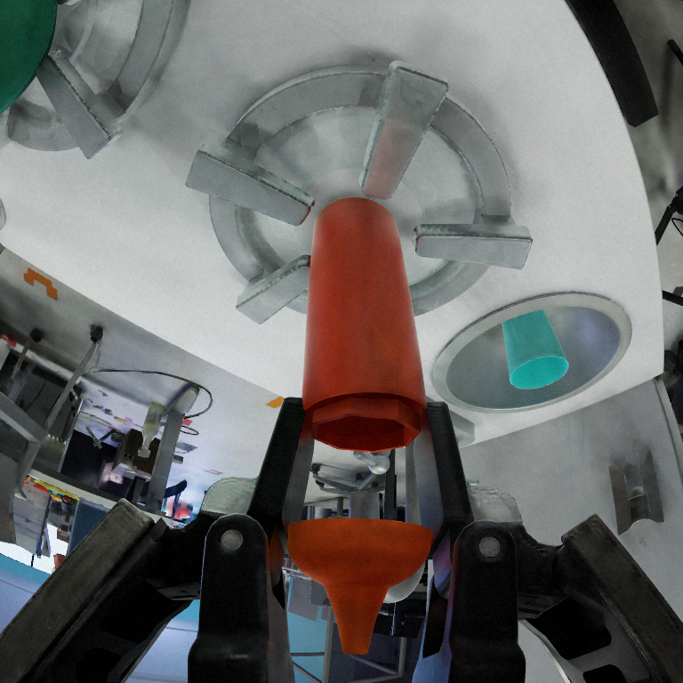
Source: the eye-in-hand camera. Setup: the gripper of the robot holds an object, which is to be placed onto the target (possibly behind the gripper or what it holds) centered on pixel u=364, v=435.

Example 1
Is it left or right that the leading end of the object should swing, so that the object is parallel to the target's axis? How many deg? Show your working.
Leading end at (358, 535)
20 mm back along its center line: (352, 615)
If it were straight, that would be at (353, 614)
The difference has a component of 1.5 px left
At about 4.47 px/mm, that's 1.5 / 4.47 = 0.3 mm
Its tail end leans asin(0.3 / 20) = 1° that way, so its leading end points right
So: Left, 1 degree

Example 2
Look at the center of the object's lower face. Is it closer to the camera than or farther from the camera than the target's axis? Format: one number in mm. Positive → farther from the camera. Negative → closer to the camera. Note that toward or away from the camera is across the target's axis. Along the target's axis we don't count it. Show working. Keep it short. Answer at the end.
Leading end at (358, 535), target at (364, 435)
Gap along the axis ≈ 26.4 mm
Pushed straight on, it lands at (363, 435)
Its miss has a component of 0.1 px closer to the camera
Scale that way ≈ 1.3 px/mm
Offset = 0.1 / 1.3 = 0.1 mm
So: -0.1

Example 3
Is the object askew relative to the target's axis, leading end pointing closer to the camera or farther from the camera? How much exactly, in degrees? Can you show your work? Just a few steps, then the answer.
Leading end at (358, 535)
20 mm back along its center line: (352, 615)
If it were straight, that would be at (353, 614)
The difference has a component of 2.2 px closer to the camera
At about 0.67 px/mm, that's 2.2 / 0.67 = 3.3 mm
Its tail end leans asin(3.3 / 20) = 9° that way, so its leading end points farther from the camera
So: Farther, 9 degrees

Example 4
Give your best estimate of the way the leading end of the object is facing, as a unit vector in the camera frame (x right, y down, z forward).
[0.09, -0.70, 0.71]

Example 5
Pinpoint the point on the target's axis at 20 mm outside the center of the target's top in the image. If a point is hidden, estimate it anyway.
(360, 510)

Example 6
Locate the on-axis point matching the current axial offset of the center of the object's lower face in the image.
(359, 535)
